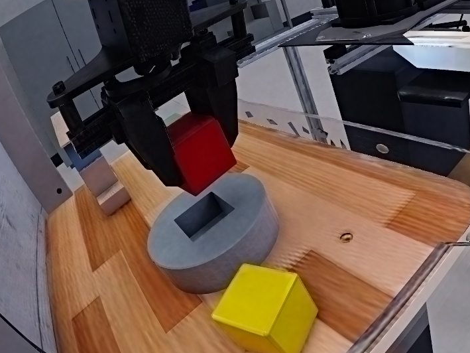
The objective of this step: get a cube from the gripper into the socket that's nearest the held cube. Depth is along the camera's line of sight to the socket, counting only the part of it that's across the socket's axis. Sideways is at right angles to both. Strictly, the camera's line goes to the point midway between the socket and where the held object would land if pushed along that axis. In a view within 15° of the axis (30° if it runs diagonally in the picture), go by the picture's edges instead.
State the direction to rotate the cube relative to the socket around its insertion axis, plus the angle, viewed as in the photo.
clockwise, 6°

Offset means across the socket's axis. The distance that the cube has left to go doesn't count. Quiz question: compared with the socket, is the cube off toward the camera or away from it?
Toward it

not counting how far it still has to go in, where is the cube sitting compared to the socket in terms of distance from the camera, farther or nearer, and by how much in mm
nearer, 11.0 mm

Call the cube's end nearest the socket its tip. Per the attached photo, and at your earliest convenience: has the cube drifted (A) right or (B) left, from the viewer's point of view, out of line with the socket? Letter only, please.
A

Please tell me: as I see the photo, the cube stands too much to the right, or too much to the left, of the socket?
Too much to the right

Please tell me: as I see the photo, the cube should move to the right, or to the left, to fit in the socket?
To the left
